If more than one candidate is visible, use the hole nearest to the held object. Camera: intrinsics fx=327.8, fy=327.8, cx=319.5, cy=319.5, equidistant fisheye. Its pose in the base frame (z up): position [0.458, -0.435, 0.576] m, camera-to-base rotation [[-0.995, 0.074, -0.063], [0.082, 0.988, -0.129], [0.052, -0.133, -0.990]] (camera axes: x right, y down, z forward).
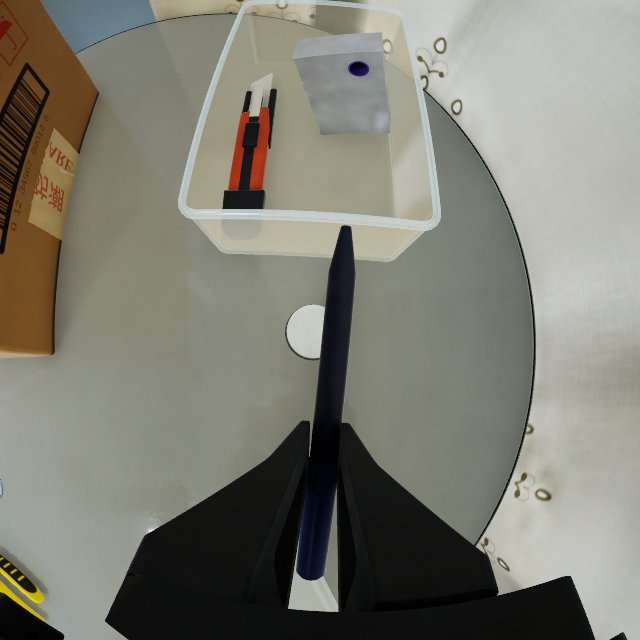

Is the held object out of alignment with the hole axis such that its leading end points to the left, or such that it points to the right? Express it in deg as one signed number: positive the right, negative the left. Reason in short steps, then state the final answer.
Leading end at (346, 225)
50 mm back along its center line: (333, 361)
If it were straight, that would be at (333, 361)
The difference has a component of 0.4 px to the right
At about 2.92 px/mm, that's 0.4 / 2.92 = 0.1 mm
Its back end leans asin(0.1 / 50) = 0° that way
Answer: 0

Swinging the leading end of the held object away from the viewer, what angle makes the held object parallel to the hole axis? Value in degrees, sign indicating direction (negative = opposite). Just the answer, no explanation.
1

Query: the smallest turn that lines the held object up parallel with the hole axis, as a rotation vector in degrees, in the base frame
[1, 0, 0]

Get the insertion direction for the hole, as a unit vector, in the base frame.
[-0.19, -0.98, 0.00]

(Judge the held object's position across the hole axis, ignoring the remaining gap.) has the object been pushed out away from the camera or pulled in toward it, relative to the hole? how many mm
pushed out away from the camera, 4.1 mm

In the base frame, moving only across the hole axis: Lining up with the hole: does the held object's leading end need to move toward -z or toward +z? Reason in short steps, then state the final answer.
Move to the right ≈ 0.1 mm, along [-0.98, 0.18, 0.09]
Move away from the viewer ≈ -4.1 mm, along [-0.09, 0.02, -1.00]
z: 0.1 × 0.09 + -4.1 × -1.0 = 4.1 mm
Answer: +z
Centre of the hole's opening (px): (358, 69)
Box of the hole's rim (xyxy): [349, 62, 367, 75]
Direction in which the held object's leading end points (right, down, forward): [0.10, -0.99, 0.12]
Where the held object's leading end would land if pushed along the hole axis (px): (358, 74)
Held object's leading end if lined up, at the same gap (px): (347, 220)
